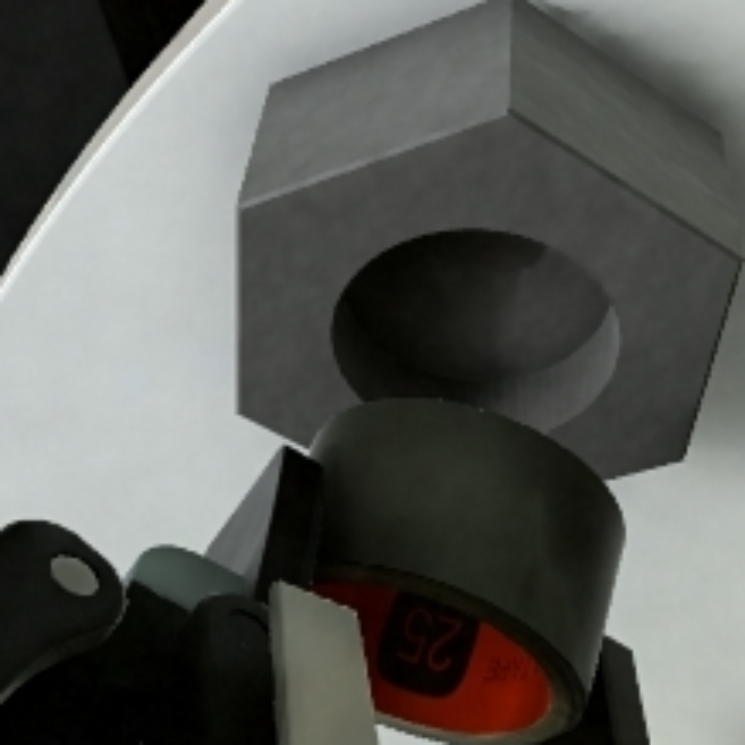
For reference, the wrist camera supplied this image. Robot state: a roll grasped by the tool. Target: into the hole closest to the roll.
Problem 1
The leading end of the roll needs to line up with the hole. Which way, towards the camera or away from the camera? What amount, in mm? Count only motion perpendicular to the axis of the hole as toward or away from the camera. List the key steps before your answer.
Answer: Leading end at (465, 499), hole at (474, 343)
Gap along the axis ≈ 35.9 mm
Pushed straight in, it lands at (474, 331)
Its miss has a component of 12.1 px towards the camera
Scale that way ≈ 4.65 px/mm
Offset = 12.1 / 4.65 = 2.6 mm
Final answer: 2.6 mm away
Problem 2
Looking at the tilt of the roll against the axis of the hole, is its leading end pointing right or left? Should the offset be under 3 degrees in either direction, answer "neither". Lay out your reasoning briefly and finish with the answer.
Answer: Leading end at (465, 499)
20 mm back along its center line: (424, 622)
If it were straight, that would be at (459, 614)
The difference has a component of 34.5 px left
At about 7.63 px/mm, that's 34.5 / 7.63 = 4.5 mm
Its tail end leans asin(4.5 / 20) = 13° that way, so its leading end points right
Final answer: right
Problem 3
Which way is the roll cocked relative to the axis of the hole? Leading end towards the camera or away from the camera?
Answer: towards
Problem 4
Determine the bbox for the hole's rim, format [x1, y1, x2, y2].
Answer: [330, 229, 618, 443]
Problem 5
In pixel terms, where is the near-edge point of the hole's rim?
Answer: (480, 228)
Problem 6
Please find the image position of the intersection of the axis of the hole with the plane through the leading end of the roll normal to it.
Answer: (465, 511)
